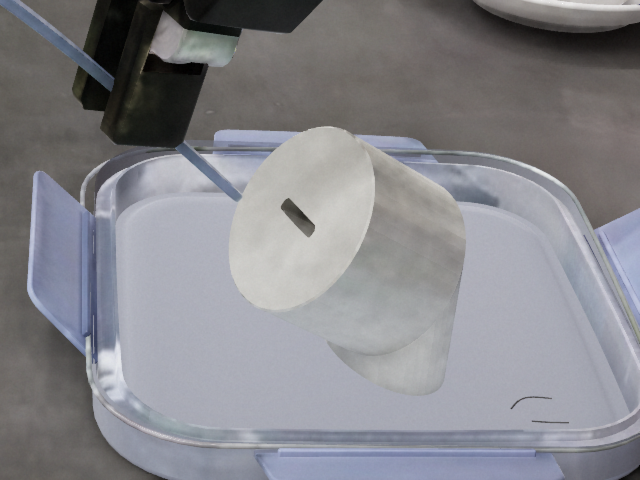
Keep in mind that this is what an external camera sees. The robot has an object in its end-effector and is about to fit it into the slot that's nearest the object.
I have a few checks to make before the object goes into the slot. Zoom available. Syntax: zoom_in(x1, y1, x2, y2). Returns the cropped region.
zoom_in(160, 100, 370, 310)
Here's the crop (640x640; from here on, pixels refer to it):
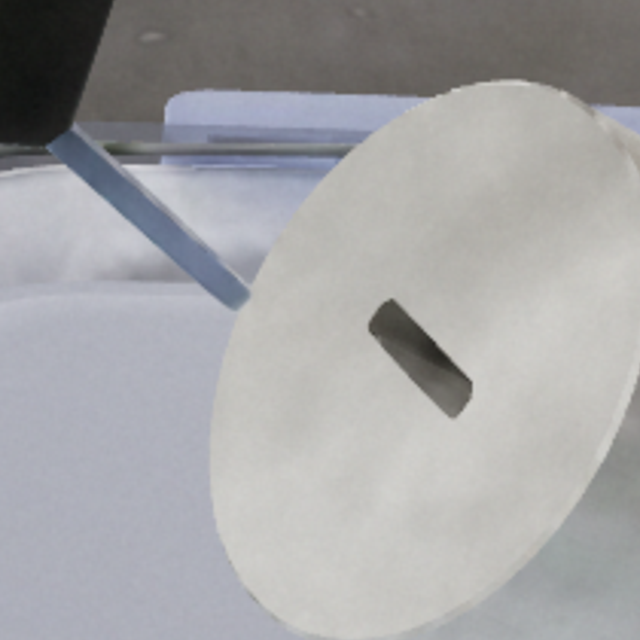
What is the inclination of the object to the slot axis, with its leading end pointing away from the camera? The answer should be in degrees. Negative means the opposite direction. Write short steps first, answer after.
If it were straight, the object would be seen about 52° from end-on
It's seen about 47° from end-on
Its rear end leans 52 - 47 = 5° nearer to the camera, so its leading end points further from the camera
Answer: 5
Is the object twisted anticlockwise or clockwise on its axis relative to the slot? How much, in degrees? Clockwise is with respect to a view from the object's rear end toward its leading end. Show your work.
Across its leading end, its midline runs from (217, 294) to (236, 272)
Matched to the slot, that would run from (216, 294) to (236, 272)
So it's rolled about 1° anticlockwise
Answer: 1° anticlockwise
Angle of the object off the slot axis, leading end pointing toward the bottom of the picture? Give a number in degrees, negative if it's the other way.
9
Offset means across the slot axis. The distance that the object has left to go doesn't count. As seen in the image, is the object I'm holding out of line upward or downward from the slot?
downward
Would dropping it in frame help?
No
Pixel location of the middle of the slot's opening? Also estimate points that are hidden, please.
(420, 357)
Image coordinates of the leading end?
(226, 283)
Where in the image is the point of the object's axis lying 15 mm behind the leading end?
(130, 204)
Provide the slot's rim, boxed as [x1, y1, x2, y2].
[363, 293, 478, 424]
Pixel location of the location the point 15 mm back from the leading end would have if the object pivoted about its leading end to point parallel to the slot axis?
(107, 221)
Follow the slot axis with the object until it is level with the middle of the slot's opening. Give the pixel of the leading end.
(410, 378)
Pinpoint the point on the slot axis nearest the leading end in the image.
(237, 262)
